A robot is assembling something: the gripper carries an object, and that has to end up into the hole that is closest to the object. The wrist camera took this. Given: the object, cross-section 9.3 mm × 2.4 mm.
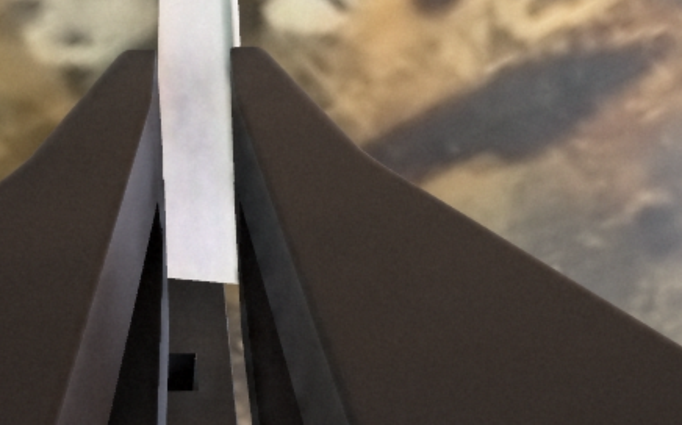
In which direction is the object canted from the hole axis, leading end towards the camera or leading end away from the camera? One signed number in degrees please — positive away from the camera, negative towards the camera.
-13

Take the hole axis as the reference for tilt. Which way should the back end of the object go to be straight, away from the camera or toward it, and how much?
Toward the camera, 13 degrees.

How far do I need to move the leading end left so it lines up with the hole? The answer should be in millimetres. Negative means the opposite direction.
5.8

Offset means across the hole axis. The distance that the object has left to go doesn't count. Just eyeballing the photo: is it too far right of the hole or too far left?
It's too far right.

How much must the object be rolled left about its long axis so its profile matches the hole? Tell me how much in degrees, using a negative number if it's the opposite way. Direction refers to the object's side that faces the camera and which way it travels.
-19

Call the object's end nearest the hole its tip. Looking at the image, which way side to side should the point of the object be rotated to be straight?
Left

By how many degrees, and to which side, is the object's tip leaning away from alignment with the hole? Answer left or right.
5 degrees, right

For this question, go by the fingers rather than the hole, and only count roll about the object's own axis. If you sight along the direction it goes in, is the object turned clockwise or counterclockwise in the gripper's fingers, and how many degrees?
Clockwise, 16 degrees
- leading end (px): (202, 275)
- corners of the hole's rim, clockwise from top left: (80, 354), (195, 353), (198, 390), (80, 392)
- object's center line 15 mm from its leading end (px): (200, 139)
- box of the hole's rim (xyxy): [80, 353, 198, 392]
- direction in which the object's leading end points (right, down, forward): [-0.03, 0.87, 0.50]
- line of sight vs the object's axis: 59 degrees
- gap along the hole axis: 15.1 mm
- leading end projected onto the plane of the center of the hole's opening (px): (194, 377)
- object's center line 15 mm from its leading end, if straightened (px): (212, 158)
